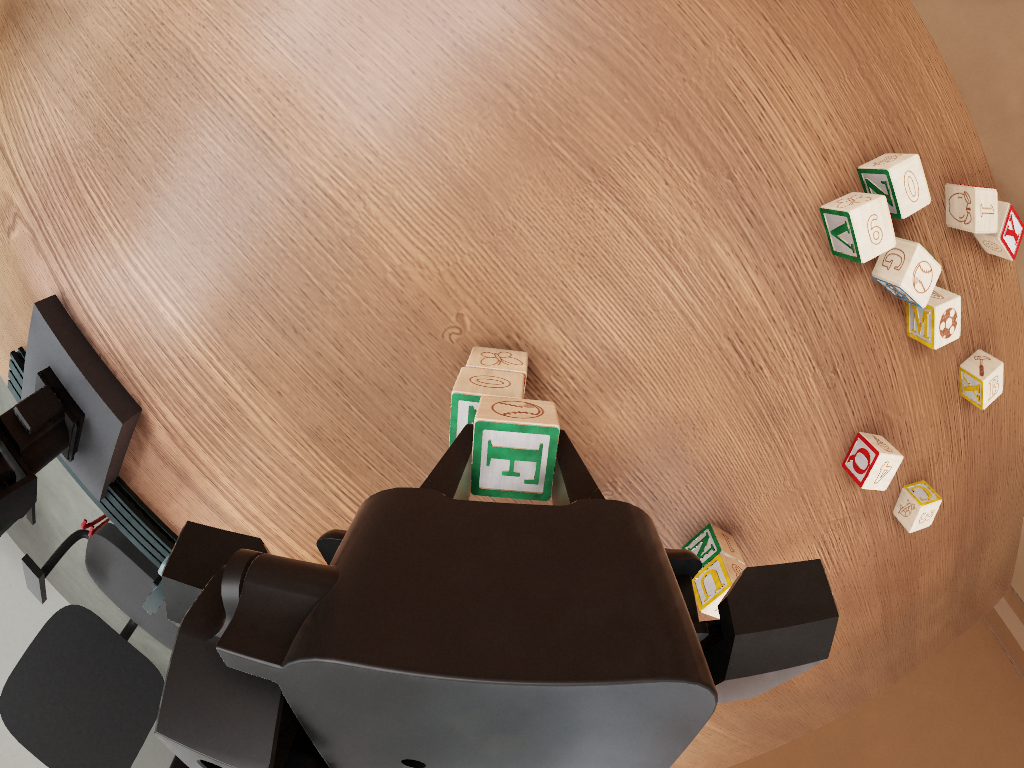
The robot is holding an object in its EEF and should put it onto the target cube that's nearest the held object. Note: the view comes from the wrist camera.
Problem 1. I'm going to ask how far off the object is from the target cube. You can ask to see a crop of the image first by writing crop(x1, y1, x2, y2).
crop(390, 360, 600, 570)
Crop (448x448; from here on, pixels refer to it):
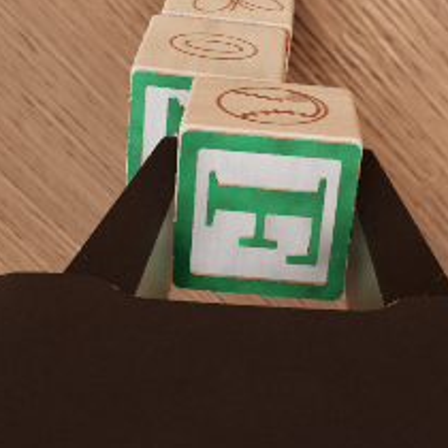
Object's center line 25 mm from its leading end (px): (264,207)
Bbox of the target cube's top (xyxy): [125, 70, 281, 213]
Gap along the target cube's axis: 5 mm
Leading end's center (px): (266,152)
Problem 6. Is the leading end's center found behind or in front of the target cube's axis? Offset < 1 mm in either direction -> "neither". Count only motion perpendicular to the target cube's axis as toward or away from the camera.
In front
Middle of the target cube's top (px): (200,144)
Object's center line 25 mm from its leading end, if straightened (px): (259,227)
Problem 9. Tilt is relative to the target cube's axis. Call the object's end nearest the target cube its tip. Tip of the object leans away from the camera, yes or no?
Yes
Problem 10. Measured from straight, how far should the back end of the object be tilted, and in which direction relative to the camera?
9°, away from the camera
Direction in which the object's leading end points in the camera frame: [0.02, -0.27, 0.96]
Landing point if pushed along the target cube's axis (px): (267,141)
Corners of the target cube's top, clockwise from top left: (131,70), (281,88), (265,213), (125,196)
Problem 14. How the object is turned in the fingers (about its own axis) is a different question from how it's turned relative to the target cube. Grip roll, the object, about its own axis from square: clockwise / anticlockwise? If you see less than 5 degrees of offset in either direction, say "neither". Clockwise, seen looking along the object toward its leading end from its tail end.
neither
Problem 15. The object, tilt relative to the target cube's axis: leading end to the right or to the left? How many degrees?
0 degrees
